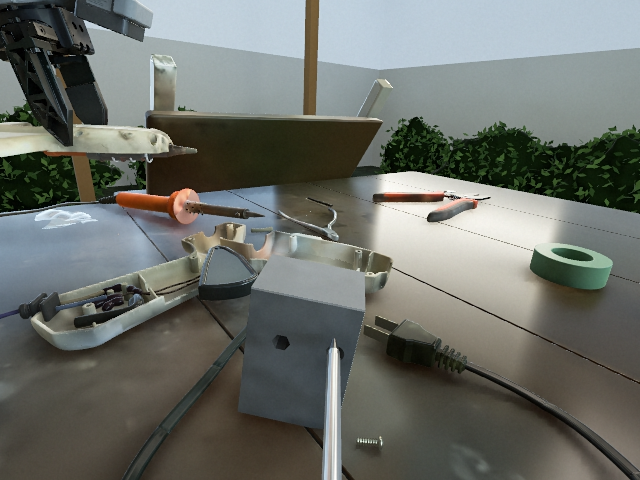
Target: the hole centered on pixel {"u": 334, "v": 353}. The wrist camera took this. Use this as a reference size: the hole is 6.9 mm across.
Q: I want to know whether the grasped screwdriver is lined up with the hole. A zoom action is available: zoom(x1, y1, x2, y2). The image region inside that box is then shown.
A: zoom(260, 270, 380, 390)
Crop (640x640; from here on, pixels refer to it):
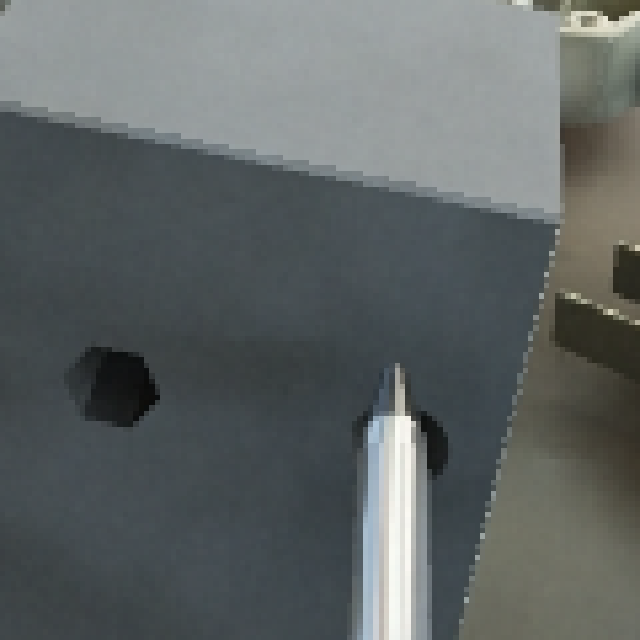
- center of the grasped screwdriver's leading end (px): (393, 369)
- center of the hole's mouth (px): (397, 447)
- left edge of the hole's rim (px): (346, 440)
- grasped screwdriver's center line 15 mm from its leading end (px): (392, 531)
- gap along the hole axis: 2.5 mm
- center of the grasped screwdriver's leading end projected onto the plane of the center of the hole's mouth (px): (396, 346)
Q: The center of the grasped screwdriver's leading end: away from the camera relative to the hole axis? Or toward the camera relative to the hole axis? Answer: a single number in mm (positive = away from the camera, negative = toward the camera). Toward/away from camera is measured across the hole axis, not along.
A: -8.0
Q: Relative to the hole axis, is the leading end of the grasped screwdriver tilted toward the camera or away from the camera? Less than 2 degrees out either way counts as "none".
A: none
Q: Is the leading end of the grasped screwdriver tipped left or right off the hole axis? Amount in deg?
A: left, 4 degrees
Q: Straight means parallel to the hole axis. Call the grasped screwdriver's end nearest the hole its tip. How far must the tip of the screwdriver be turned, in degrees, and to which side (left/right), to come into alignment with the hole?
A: 4 degrees, right
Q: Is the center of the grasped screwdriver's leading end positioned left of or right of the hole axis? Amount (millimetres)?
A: left, 0.8 mm
